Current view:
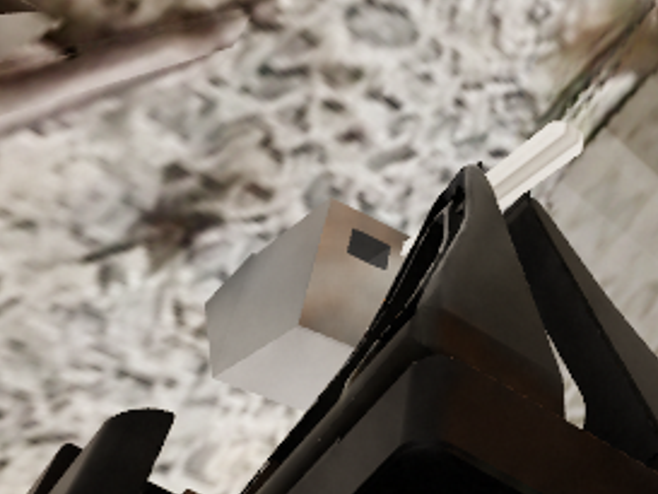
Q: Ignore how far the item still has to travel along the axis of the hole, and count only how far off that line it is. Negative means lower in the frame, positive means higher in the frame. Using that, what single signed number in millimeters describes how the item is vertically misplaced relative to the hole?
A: -6 mm
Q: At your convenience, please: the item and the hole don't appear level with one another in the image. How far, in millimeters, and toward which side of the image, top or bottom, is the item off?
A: Toward the bottom, 6 mm
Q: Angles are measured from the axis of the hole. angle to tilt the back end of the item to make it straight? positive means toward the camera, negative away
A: -7°
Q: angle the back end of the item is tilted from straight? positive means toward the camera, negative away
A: +7°
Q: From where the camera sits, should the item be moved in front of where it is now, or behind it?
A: in front
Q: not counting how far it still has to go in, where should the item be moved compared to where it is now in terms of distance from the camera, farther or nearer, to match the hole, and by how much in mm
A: nearer, 9 mm
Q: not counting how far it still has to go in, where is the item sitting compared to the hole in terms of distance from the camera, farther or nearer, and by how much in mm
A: farther, 9 mm
